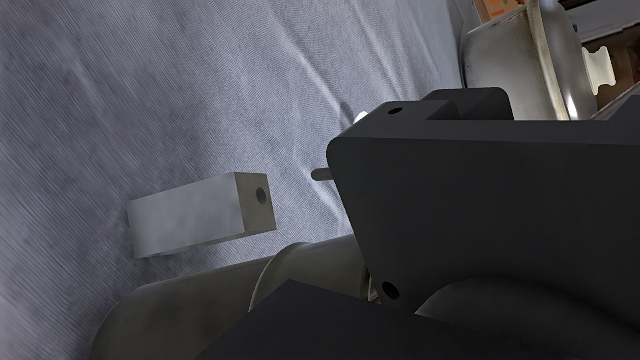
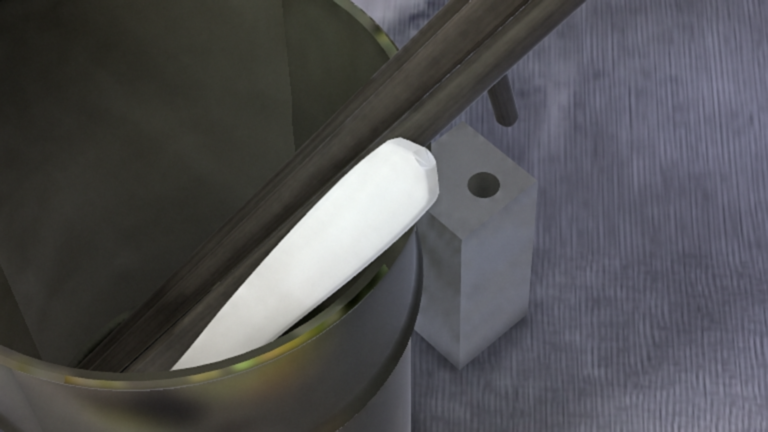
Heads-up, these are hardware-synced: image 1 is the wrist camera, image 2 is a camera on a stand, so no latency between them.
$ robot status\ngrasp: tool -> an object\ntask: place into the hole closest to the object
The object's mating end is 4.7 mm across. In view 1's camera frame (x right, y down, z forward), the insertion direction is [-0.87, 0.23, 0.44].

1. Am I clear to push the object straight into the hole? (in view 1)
Not yet. Swing the object's tail end 8 deg toward the top of the picture and 9 deg further from the camera, pivoting on its leading end. Shift the object 2 mm toward the bottom of the picture and 3 mm nearer to the camera. Then guide it straight in.
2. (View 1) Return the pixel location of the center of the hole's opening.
[261, 195]
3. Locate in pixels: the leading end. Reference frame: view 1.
[313, 175]
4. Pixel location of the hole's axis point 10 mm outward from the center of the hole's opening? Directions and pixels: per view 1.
[284, 189]
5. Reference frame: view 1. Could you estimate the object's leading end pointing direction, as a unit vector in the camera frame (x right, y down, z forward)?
[-0.82, 0.07, 0.57]
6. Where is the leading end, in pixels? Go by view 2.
[508, 120]
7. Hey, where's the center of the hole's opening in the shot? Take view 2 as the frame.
[483, 185]
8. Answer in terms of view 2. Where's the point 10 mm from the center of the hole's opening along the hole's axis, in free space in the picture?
[484, 153]
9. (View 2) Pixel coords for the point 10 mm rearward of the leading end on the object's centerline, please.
[498, 87]
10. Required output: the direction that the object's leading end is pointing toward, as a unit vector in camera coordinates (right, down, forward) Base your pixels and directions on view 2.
[0.23, 0.56, 0.79]
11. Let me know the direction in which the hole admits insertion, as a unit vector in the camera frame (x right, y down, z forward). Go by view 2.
[0.03, 0.58, 0.81]
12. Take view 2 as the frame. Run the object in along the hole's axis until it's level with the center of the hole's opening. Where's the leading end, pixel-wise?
[504, 186]
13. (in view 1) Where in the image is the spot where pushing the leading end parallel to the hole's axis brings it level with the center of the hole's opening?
[264, 188]
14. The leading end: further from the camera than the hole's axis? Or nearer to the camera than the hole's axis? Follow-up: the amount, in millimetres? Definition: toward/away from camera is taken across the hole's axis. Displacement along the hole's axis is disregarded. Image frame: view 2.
0 mm
